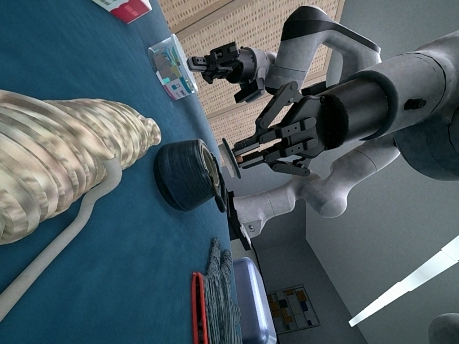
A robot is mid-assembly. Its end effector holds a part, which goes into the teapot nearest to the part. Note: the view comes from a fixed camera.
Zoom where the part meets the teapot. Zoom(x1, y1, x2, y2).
zoom(170, 110, 270, 210)
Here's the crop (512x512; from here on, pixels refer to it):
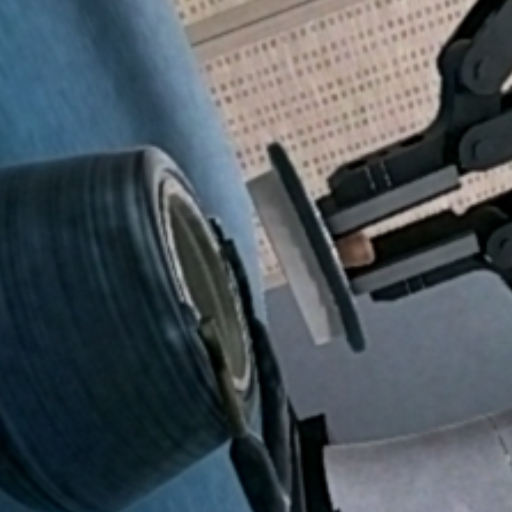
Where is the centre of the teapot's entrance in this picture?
(210, 284)
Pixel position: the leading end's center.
(279, 264)
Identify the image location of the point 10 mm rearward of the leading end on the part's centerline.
(313, 250)
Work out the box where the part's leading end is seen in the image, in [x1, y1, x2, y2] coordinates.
[244, 182, 314, 345]
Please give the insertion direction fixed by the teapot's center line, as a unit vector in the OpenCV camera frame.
[-0.94, 0.32, 0.09]
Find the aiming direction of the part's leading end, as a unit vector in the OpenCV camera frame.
[-0.92, 0.40, 0.00]
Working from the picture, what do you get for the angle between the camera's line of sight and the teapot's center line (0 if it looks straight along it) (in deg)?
78.2
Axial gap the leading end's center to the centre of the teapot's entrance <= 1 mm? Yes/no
no
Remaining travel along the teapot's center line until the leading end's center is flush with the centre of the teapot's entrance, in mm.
19.0 mm
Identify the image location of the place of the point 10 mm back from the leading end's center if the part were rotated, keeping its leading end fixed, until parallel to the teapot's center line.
(314, 252)
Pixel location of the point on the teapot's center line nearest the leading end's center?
(277, 261)
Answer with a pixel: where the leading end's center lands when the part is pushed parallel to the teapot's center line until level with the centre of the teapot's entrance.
(215, 287)
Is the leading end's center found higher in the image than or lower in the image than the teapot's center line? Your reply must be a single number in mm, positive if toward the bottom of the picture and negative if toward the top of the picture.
1.1
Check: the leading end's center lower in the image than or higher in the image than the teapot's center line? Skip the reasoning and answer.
lower
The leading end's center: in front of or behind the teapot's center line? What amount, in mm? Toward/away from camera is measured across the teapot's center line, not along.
Unclear from this view: somewhere between 1.0 mm behind and 14.0 mm behind. I'd look again from closer, or from another side.
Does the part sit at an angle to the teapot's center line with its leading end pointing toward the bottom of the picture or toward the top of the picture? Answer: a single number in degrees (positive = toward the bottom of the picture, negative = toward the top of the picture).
4.3
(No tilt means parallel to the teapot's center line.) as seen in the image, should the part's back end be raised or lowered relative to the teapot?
it should be lowered.
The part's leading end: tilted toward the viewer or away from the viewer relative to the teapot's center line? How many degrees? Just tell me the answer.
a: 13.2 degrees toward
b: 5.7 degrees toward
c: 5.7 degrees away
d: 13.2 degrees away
b
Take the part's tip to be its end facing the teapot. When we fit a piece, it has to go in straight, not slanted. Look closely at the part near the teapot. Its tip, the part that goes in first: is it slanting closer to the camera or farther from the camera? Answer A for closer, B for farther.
A
